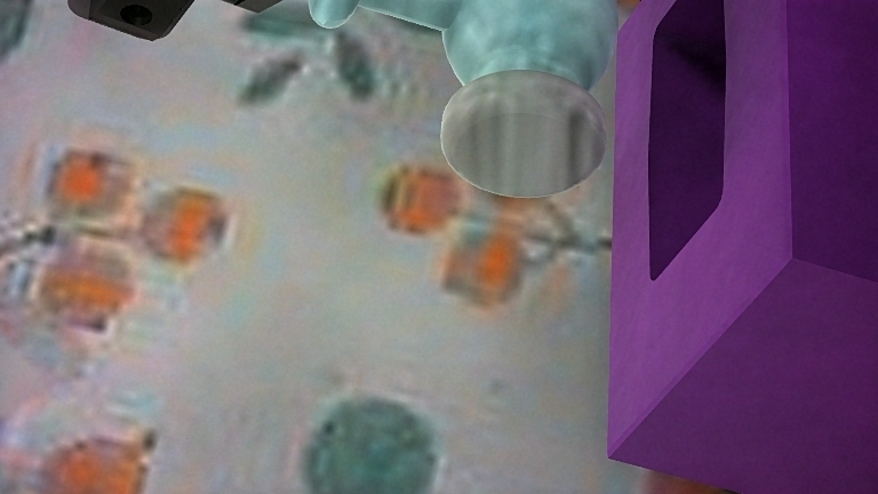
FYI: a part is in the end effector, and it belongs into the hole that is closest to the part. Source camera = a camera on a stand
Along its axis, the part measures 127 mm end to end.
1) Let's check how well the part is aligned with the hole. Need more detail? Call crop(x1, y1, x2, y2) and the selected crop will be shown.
crop(380, 0, 860, 480)
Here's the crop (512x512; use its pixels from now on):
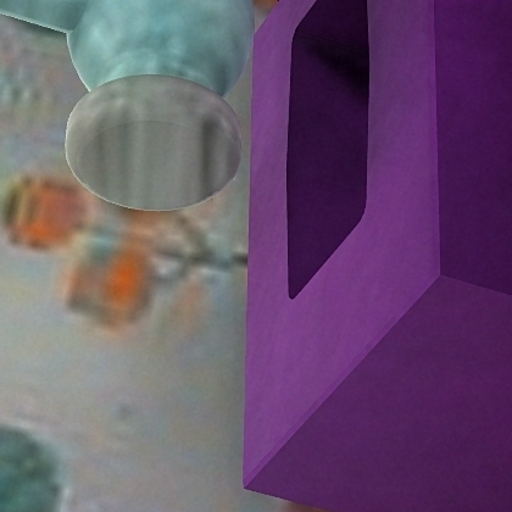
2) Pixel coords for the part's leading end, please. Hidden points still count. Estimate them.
(245, 50)
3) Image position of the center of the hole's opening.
(326, 118)
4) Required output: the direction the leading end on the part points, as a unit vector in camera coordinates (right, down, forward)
[0.92, 0.26, 0.28]
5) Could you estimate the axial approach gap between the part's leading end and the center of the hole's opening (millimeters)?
24.6 mm
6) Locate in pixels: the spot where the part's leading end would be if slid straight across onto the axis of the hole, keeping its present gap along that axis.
(218, 85)
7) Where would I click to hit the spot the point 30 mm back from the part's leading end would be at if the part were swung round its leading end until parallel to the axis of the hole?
(107, 7)
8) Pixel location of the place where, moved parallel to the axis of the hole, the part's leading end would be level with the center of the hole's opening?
(355, 84)
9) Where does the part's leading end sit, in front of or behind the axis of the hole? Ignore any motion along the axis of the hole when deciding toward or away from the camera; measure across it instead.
in front
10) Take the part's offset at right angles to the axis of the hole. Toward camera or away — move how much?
10.0 mm away from the camera.
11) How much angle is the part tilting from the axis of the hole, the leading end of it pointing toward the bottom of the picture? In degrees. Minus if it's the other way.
0
